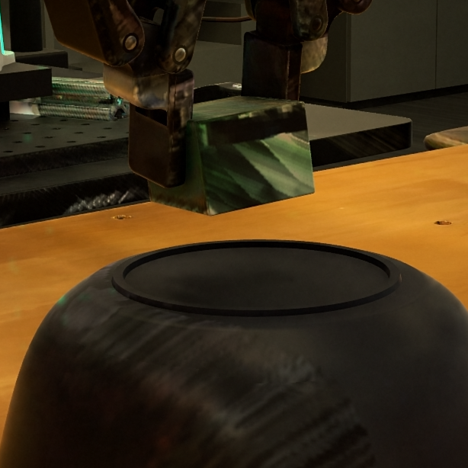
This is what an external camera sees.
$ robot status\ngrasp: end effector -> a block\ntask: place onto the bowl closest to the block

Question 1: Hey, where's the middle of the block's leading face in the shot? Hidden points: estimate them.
(231, 198)
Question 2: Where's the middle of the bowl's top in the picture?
(254, 278)
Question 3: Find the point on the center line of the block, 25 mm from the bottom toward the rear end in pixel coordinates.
(221, 118)
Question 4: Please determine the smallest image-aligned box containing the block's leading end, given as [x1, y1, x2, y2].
[149, 180, 316, 217]
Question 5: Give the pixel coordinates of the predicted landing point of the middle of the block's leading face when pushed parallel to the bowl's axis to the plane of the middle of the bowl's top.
(232, 276)
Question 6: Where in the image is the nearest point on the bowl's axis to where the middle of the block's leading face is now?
(253, 199)
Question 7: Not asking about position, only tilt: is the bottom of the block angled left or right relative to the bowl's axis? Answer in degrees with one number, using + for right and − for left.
6
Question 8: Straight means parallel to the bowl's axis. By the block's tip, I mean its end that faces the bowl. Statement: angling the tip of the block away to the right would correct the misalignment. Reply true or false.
false
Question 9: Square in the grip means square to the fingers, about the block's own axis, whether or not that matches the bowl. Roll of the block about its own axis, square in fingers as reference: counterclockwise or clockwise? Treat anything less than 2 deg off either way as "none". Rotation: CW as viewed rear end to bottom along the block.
Clockwise
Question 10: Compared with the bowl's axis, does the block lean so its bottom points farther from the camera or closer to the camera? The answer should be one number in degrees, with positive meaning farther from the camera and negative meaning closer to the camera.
-2
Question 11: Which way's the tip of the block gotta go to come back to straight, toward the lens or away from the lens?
Away
